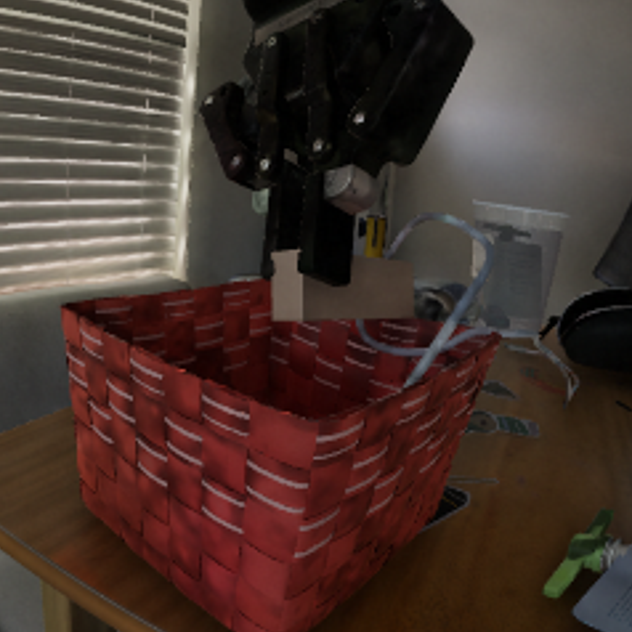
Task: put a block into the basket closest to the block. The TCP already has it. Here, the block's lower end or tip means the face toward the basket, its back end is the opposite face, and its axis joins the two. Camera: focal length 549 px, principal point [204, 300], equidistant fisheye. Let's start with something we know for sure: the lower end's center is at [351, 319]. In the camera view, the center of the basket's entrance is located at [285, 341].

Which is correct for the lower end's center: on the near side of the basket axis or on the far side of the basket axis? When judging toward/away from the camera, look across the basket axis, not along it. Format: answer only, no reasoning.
far side

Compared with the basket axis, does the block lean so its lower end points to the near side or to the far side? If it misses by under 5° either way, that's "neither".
near side
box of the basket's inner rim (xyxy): [60, 292, 498, 456]
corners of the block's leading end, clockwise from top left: [271, 320], [386, 317], [414, 317], [302, 321]
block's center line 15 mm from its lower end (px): [350, 281]
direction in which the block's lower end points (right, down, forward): [0.00, 1.00, -0.02]
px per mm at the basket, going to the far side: 0.8
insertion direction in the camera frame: [-0.05, 0.97, 0.23]
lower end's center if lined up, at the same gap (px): [287, 320]
